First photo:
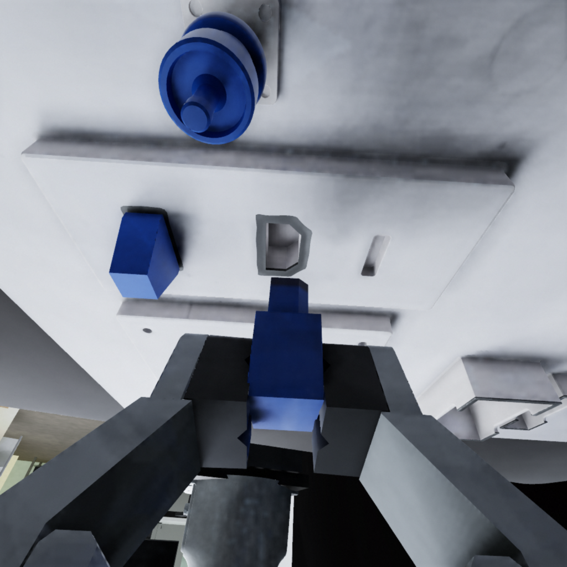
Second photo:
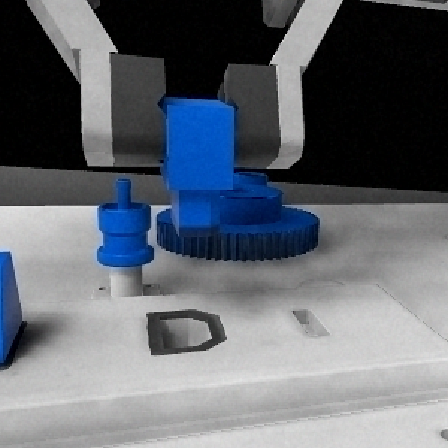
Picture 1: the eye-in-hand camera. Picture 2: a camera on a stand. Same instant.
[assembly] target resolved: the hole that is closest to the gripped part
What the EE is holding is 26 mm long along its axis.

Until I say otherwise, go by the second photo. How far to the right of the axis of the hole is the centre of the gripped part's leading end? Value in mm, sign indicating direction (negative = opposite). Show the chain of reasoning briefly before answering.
Leading end at (194, 226), hole at (185, 329)
Gap along the axis ≈ 21.6 mm
Pushed straight in, it lands at (194, 322)
Its miss has a component of 8.9 px to the right
Scale that way ≈ 4.79 px/mm
Offset = 8.9 / 4.79 = 1.9 mm
Answer: 1.9

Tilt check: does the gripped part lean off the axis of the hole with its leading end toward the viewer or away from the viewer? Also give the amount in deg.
2° away

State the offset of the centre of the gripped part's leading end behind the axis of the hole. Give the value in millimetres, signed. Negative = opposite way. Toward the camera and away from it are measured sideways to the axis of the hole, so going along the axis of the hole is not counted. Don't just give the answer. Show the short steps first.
The second photo: leading end at (194, 226), hole at (185, 329)
The first photo: leading end at (288, 300), hole at (282, 249)
Let g be the gap along the axis, d the offset away from the second photo's camera, and s the offset to the right in the second photo
s ≈ 1.9 mm
In the second photo it looks 21.6 mm out along the axis: 0.93 g + 0.38 d = 21.6
In the first photo it looks 11.7 mm out along the axis: 0.68 g - 0.73 d + 0.06 s = 11.7
Solving: g = 21.5 mm, d = 4.2 mm
Answer: 4.2
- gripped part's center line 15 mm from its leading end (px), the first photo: (286, 360)
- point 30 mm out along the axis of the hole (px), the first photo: (276, 339)
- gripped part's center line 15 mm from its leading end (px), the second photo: (194, 156)
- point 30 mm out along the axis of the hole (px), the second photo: (185, 190)
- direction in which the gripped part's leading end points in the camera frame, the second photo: [-0.07, 0.96, 0.27]
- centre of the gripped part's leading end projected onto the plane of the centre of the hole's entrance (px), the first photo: (291, 239)

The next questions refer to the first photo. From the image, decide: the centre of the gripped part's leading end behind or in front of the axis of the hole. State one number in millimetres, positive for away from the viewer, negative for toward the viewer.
-4.1
